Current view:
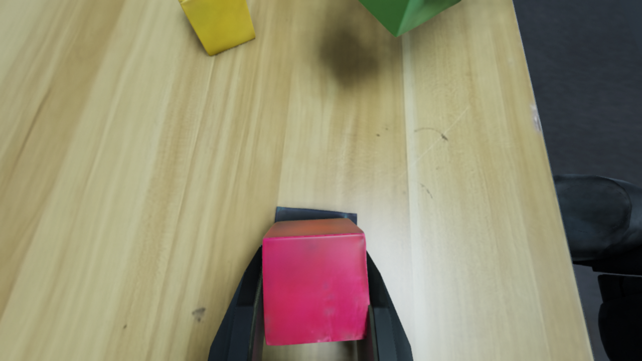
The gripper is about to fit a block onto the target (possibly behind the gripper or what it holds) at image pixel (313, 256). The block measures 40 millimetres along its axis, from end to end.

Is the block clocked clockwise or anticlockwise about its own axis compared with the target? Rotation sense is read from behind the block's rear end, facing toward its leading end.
Anticlockwise
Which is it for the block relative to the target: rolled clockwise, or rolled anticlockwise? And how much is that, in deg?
6 degrees anticlockwise
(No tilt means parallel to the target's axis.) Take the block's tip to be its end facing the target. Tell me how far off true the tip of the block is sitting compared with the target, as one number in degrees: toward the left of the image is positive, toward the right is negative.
2°
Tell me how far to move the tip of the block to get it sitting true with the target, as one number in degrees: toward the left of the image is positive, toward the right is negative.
-2°
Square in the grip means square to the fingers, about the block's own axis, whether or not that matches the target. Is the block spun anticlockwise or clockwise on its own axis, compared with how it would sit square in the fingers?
Anticlockwise
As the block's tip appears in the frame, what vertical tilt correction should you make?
Tip tilted down
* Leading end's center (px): (314, 256)
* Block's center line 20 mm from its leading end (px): (315, 269)
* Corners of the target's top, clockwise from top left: (275, 206), (357, 211), (356, 312), (264, 307)
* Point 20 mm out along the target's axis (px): (313, 257)
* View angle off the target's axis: 2 degrees
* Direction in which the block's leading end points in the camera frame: [-0.06, 0.04, 1.00]
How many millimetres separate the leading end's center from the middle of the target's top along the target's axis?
Can't tell exactly from nearly end-on: roughly 0 to 14 mm. A side view would help.
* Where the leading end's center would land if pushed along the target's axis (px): (314, 256)
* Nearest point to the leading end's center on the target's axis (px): (313, 256)
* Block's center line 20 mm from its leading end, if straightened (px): (313, 257)
